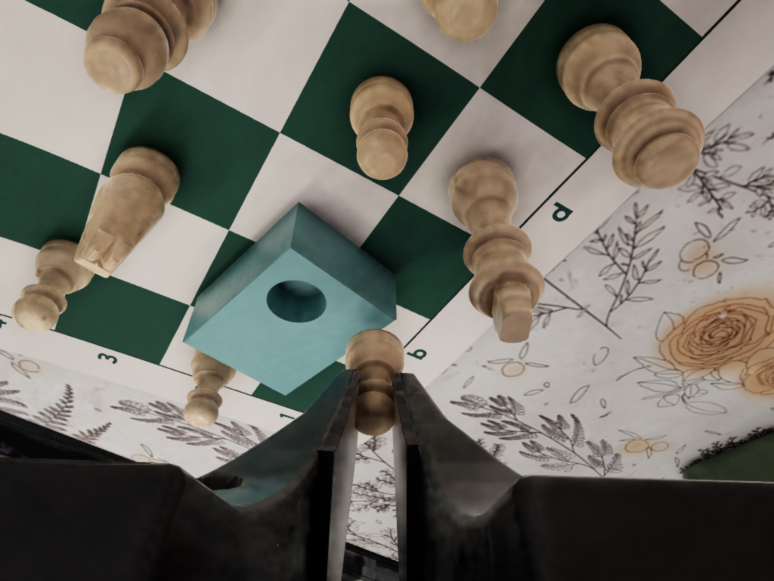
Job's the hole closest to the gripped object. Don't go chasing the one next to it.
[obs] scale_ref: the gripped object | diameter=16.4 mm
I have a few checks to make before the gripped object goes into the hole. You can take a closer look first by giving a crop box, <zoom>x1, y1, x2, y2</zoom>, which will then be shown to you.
<zoom>220, 230, 520, 530</zoom>
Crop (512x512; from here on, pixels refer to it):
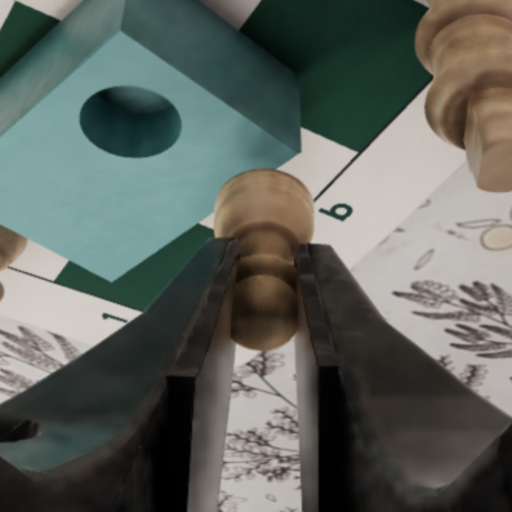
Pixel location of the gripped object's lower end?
[264, 206]
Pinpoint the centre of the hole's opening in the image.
[130, 123]
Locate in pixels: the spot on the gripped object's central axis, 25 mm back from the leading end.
[261, 319]
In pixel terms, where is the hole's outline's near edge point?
[131, 85]
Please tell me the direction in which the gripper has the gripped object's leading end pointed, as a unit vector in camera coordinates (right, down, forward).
[0.00, -0.55, 0.84]
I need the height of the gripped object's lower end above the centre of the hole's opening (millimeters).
12.5 mm
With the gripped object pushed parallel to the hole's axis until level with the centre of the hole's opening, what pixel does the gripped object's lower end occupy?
[265, 152]
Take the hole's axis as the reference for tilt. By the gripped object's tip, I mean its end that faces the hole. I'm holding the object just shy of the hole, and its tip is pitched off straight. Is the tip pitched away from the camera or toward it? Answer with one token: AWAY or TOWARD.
AWAY
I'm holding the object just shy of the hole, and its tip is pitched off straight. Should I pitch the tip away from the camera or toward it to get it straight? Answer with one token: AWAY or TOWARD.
TOWARD
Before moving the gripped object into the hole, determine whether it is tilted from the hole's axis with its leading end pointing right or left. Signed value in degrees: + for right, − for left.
2
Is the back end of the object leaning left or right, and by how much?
Left, 2°
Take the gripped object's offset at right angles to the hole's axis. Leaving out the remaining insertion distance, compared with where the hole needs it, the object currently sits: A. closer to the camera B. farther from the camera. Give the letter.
B
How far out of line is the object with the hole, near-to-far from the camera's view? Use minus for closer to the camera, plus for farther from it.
+4.6 mm
